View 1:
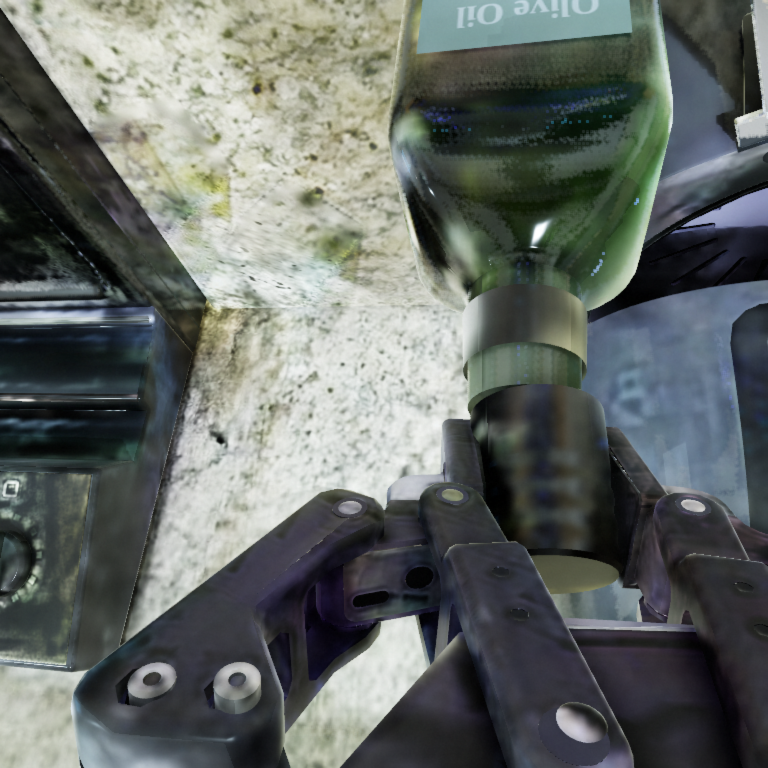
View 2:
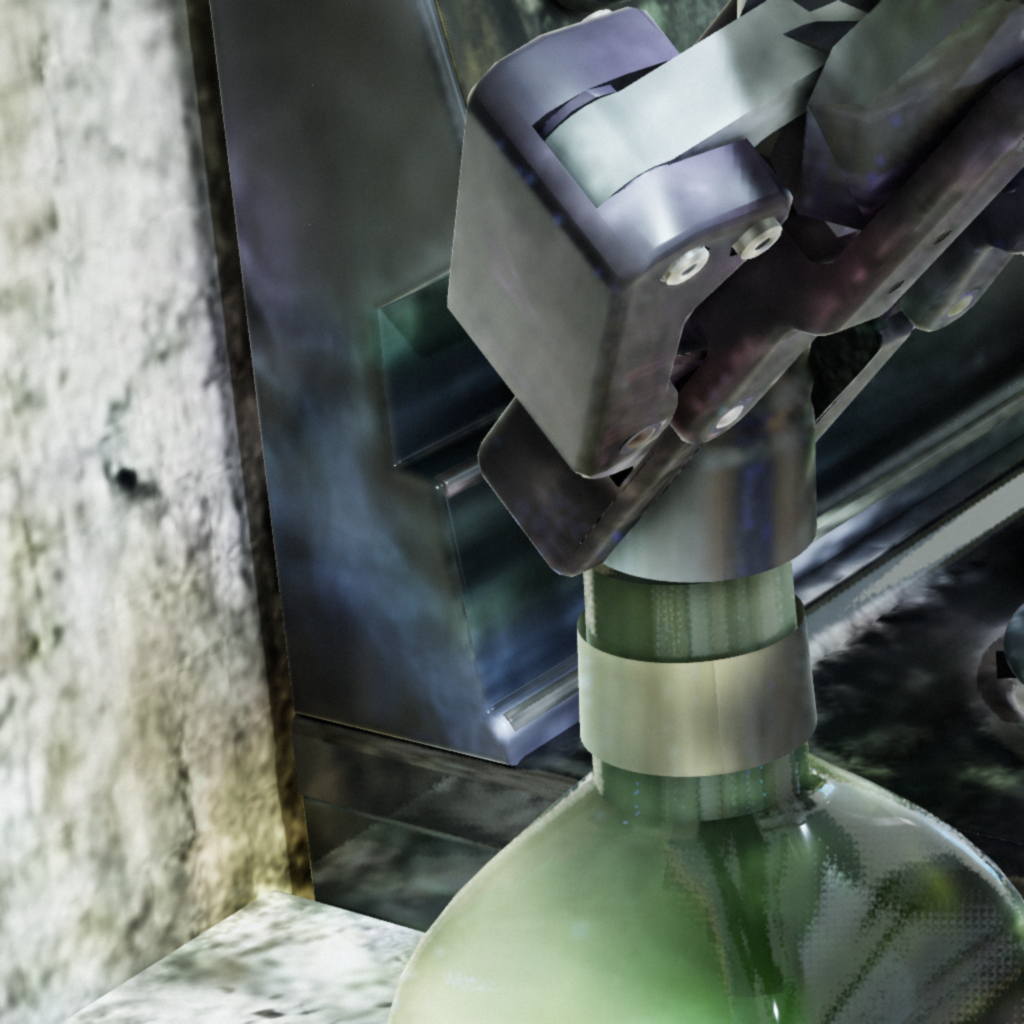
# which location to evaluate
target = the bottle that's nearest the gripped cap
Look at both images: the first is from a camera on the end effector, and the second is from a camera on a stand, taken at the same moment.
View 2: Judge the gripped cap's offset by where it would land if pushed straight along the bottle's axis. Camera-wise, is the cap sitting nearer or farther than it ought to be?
nearer

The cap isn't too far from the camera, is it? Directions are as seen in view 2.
No, it isn't.

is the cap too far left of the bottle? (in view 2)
no

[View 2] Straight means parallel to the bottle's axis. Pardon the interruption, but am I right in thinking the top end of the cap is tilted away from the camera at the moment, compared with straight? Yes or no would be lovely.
No

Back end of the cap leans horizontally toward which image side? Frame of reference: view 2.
Right

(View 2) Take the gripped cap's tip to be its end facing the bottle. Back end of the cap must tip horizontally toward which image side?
Left
